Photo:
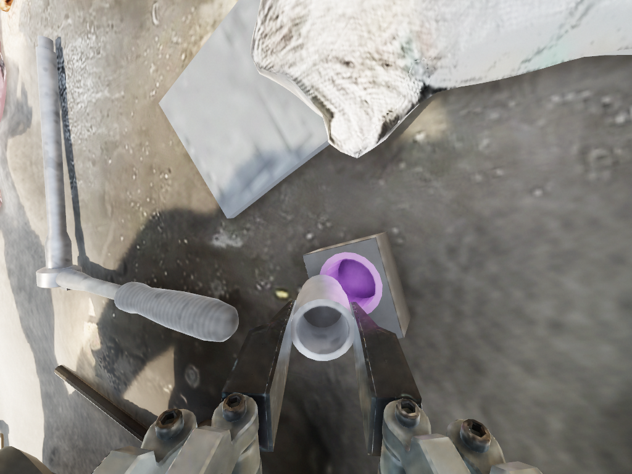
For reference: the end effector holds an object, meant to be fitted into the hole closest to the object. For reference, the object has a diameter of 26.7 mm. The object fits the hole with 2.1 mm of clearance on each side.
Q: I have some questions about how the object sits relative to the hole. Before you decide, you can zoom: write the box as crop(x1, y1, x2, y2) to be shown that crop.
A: crop(210, 210, 400, 400)
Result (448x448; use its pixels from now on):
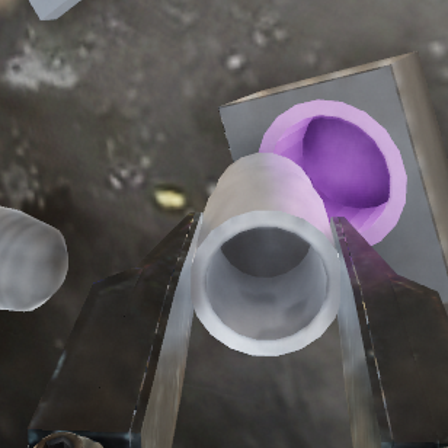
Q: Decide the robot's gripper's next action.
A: Tilt the object's tail end 25° to the left, pivoting on its leading end. Shift the object 1.12 cm to the right and 0.37 cm toward the top of the picture. Then slide it straight in.
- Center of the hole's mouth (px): (327, 177)
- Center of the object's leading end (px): (264, 201)
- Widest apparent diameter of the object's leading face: 101 px
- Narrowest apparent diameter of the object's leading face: 96 px
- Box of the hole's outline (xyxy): [270, 115, 390, 238]
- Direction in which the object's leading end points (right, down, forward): [0.01, -0.14, 0.99]
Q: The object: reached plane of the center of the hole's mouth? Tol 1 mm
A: No
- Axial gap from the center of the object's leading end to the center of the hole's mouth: 1.30 cm
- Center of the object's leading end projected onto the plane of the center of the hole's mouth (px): (285, 185)
